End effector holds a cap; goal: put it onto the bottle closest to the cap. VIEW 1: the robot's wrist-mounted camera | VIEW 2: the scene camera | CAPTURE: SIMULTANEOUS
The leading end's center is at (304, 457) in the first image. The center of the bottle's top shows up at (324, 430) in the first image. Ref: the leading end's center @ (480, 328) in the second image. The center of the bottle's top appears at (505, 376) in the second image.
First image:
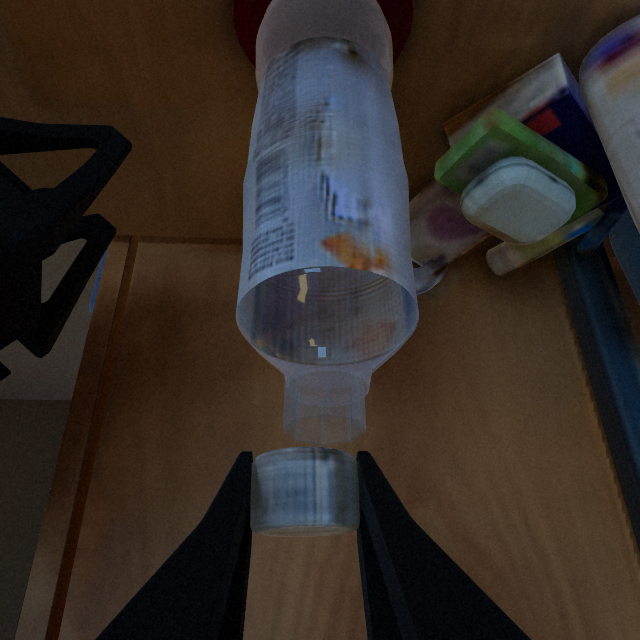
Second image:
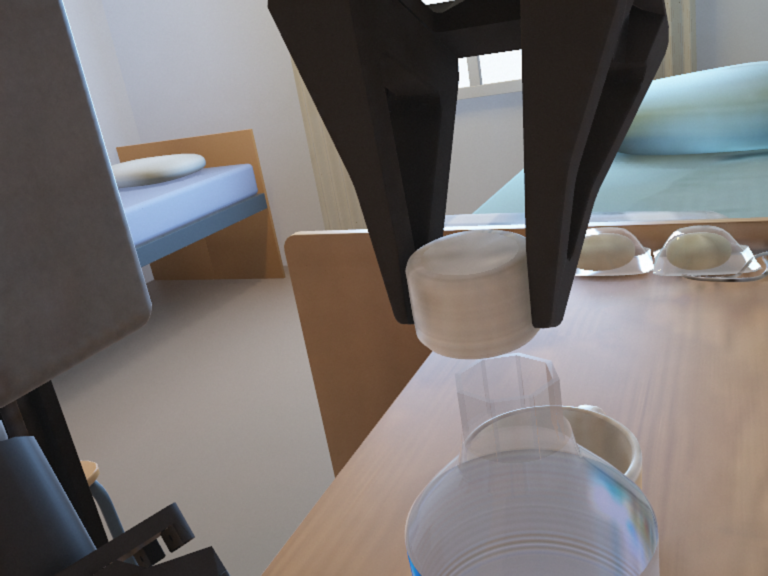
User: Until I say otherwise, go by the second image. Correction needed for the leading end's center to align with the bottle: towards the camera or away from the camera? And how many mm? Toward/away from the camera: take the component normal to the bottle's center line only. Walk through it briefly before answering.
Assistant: The second image: leading end at (480, 328), bottle at (505, 376)
The first image: leading end at (304, 457), bottle at (324, 430)
Let g be the gap along the axis, d the offset away from the second image's camera, and s the offset to the right in the second image
s ≈ -4.1 mm
In the second image it looks 11.2 mm out along the axis: 0.89 g + 0.46 d + 0.01 s = 11.2
In the first image it looks 7.2 mm out along the axis: 0.93 g - 0.36 d - 0.1 s = 7.2
Solving: g = 9.6 mm, d = 5.9 mm
Answer: Towards, 5.9 mm
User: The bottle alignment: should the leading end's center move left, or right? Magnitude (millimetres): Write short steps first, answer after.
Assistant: Leading end at (480, 328), bottle at (505, 376)
Gap along the axis ≈ 9.6 mm
Pushed straight on, it lands at (485, 366)
Its miss has a component of 18.2 px left
Scale that way ≈ 4.4 px/mm
Offset = 18.2 / 4.4 = 4.1 mm
Answer: Right, 4.1 mm
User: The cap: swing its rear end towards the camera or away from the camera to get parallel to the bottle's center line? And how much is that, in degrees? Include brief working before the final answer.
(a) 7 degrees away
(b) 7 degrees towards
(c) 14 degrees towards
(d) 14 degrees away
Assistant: If it were straight, the cap would be seen about 67° from end-on
It's seen about 60° from end-on
Its rear end leans 67 - 60 = 7° towards the camera, so its leading end points away from the camera
Answer: a
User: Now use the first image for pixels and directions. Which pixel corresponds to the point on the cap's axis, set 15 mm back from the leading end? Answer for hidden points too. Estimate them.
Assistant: (305, 514)
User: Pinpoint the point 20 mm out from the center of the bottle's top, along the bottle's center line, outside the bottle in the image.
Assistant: (325, 500)
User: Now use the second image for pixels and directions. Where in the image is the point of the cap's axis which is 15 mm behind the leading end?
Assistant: (471, 270)
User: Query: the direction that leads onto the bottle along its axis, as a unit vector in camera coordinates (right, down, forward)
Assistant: [0.17, 0.93, 0.32]
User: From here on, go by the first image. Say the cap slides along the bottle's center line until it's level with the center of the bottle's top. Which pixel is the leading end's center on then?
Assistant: (304, 424)
